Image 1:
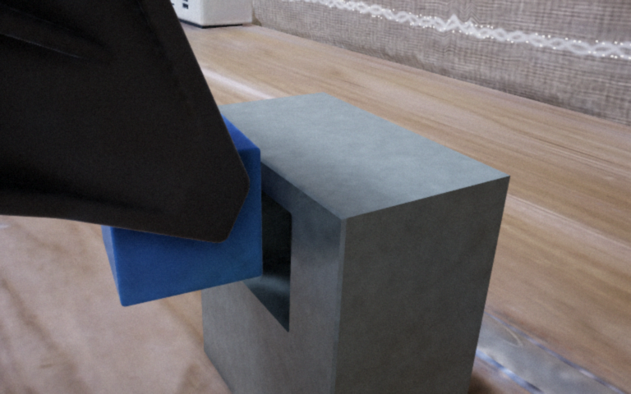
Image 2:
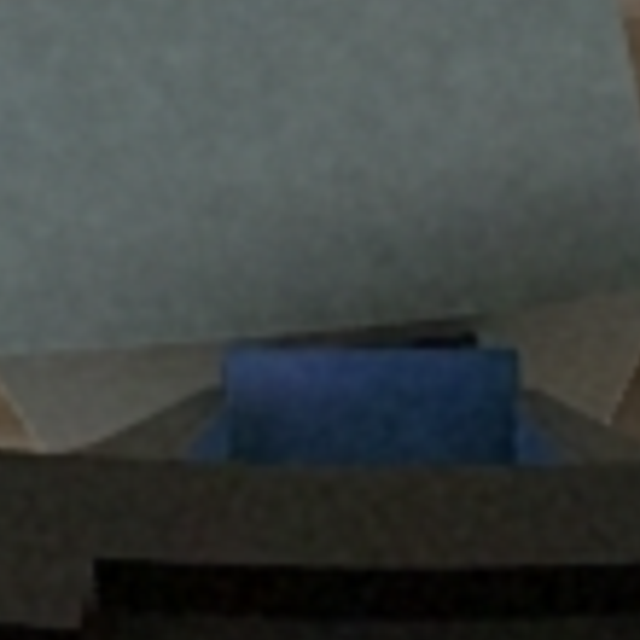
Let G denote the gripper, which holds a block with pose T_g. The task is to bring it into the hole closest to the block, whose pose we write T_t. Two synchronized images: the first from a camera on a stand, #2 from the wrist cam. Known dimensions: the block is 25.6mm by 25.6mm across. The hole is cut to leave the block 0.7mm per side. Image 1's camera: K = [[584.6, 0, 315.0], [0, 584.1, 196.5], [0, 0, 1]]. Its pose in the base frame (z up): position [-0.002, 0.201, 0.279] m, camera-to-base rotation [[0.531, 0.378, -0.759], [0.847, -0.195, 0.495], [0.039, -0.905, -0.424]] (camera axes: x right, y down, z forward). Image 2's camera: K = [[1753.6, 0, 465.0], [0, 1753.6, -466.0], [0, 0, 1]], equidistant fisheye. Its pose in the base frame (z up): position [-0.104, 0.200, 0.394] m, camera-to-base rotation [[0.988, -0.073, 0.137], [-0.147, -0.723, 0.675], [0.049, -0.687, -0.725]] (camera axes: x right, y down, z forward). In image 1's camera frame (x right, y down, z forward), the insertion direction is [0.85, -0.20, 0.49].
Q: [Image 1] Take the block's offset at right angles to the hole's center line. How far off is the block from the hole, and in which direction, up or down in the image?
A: 12.1 mm up
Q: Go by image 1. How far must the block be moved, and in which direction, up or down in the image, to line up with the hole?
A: 12.1 mm down
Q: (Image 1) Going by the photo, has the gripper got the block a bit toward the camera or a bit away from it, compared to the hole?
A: A bit toward the camera, 7.3 mm.
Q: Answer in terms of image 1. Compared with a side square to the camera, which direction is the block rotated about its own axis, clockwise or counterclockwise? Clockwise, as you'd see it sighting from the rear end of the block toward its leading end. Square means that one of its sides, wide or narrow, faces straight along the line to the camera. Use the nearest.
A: clockwise
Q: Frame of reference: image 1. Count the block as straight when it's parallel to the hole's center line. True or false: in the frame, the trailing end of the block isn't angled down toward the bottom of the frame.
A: True
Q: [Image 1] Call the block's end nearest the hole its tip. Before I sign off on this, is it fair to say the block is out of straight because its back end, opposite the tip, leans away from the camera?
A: Yes
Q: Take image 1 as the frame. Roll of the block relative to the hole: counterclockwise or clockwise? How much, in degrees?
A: counterclockwise, 0.8°
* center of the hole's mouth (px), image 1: (258, 245)
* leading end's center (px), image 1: (239, 189)
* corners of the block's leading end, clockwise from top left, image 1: (218, 108), (261, 148), (263, 277), (223, 219)
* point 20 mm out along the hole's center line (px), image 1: (165, 270)
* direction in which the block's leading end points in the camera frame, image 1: [0.91, -0.16, 0.39]
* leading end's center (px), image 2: (373, 383)
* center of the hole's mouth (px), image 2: (364, 382)
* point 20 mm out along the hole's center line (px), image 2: (390, 569)
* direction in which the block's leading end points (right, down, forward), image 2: [-0.02, -0.73, 0.68]
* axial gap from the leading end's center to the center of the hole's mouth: 4.1 mm
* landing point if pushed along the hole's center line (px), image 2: (367, 343)
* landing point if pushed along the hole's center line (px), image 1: (258, 185)
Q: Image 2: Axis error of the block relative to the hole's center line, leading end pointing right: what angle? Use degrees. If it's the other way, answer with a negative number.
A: 7.1
